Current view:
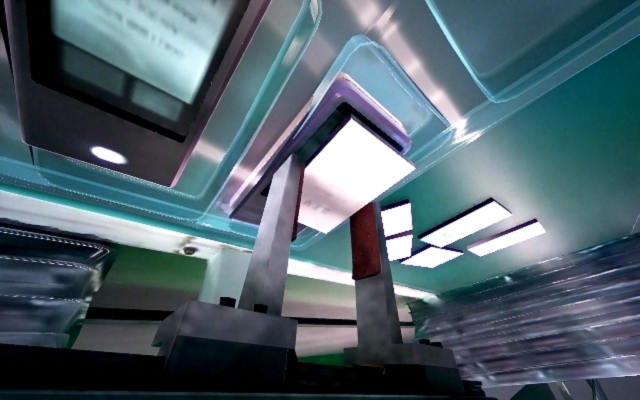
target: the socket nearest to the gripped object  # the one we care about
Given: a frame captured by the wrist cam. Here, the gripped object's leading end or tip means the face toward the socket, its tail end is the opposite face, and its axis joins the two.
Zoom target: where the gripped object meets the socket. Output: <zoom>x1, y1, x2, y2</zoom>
<zoom>210, 40, 460, 290</zoom>
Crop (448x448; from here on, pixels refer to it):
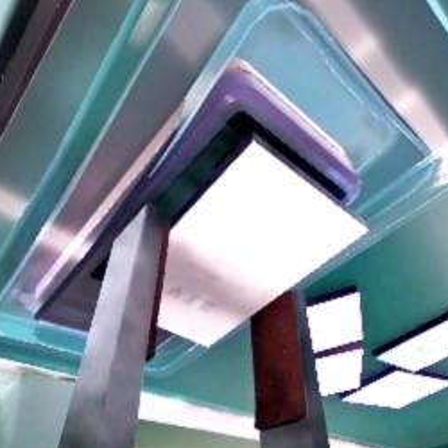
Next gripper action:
Swing the gripped object's tail end 5° right and 6° to the far side, pivoting on its leading end. Shift the gripped object 2.6 mm left and 2.7 mm to the near side. Then guide it straight in.
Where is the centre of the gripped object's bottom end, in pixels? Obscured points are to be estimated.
(223, 258)
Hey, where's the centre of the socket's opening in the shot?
(210, 237)
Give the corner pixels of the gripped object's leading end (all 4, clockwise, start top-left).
(251, 130), (364, 219), (207, 337), (104, 292)
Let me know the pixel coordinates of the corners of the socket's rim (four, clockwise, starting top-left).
(240, 105), (350, 193), (193, 314), (86, 276)
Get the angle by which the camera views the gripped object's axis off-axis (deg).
44°
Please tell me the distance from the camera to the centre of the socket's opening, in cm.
12.3 cm
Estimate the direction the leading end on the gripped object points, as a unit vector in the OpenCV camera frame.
[-0.03, -0.74, 0.67]
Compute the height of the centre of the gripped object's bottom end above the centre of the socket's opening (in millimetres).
6.8 mm
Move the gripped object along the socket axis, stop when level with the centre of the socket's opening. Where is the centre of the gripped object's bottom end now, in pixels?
(220, 241)
